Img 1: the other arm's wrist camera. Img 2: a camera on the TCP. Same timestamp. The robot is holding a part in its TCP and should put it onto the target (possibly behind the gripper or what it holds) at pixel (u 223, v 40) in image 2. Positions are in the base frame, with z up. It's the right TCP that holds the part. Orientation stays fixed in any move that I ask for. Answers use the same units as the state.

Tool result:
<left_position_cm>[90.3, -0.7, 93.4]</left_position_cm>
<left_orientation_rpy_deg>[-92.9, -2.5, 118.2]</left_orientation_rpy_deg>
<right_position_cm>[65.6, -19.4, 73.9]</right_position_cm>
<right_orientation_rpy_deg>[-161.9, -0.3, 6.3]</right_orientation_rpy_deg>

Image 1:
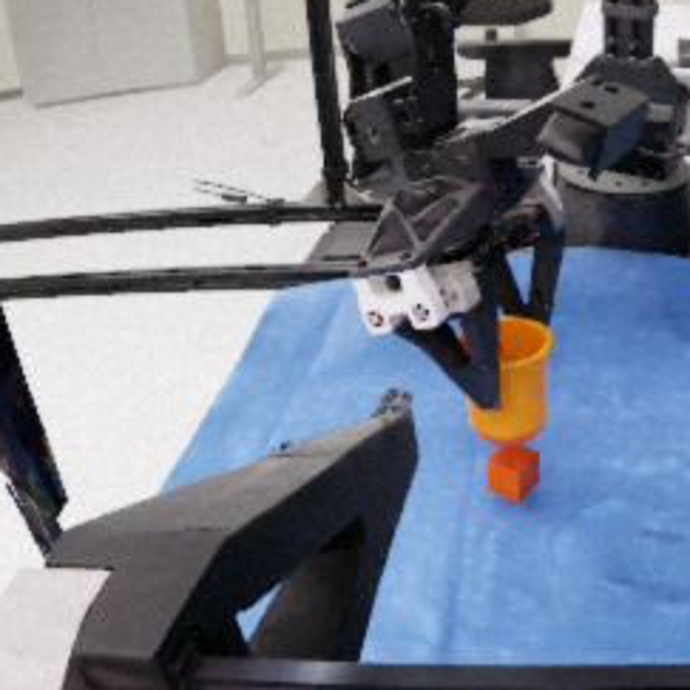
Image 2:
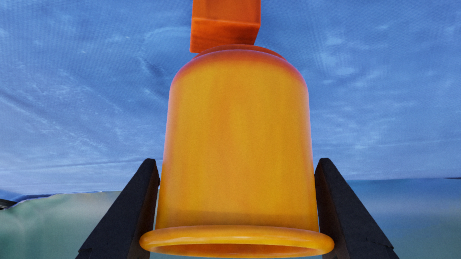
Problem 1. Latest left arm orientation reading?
[-92.9, -2.5, 118.2]
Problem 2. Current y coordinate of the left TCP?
-0.7
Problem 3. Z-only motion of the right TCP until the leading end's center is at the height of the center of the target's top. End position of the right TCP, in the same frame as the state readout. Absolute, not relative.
[65.6, -19.4, 72.3]
